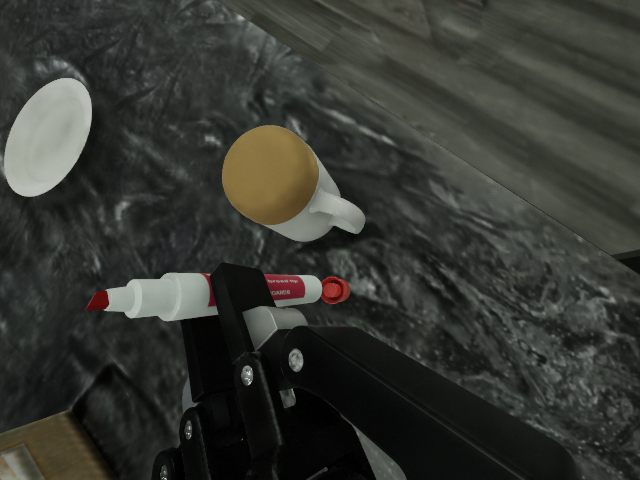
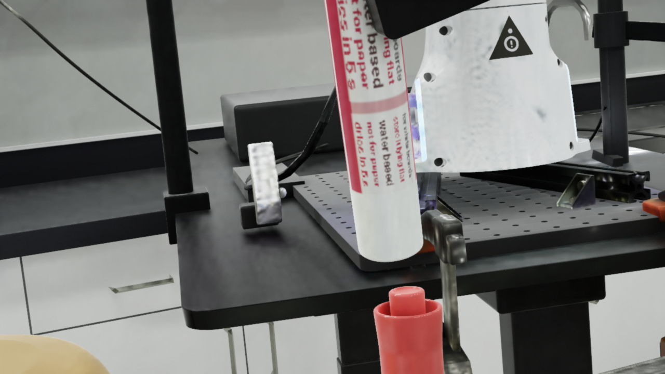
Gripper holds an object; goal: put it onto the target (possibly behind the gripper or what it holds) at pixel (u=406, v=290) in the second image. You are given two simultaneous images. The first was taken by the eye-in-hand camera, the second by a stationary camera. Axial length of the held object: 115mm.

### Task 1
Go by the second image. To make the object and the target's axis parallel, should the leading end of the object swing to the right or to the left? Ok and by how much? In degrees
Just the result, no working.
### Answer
2 deg left

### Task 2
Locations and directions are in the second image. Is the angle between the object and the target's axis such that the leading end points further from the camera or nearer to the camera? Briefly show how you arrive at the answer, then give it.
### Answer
If it were straight, the object would be seen about 78° from end-on
It's seen about 63° from end-on
Its tail end leans 78 - 63 = 15° nearer to the camera, so its leading end points further from the camera
Final answer: further

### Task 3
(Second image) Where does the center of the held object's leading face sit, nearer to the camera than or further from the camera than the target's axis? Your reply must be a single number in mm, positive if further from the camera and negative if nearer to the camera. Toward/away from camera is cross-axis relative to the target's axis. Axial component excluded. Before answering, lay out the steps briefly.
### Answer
The second image: leading end at (391, 247), target at (406, 290)
The first image: leading end at (311, 288), target at (329, 290)
Let g be the gap along the axis, d the offset away from the second image's camera, and s the offset to the right in the second image
s ≈ -3.2 mm
In the second image it looks 11.2 mm out along the axis: 0.97 g + 0.26 d = 11.2
In the first image it looks 11.8 mm out along the axis: 0.27 g - 0.91 d - 0.32 s = 11.8
Solving: g = 13.6 mm, d = -7.8 mm
Final answer: -7.8
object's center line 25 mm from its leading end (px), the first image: (286, 290)
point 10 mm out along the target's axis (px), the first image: (325, 290)
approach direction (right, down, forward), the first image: [0.30, 0.18, 0.94]
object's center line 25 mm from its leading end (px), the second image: (380, 158)
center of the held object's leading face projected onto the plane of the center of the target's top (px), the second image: (395, 298)
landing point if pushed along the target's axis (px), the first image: (318, 289)
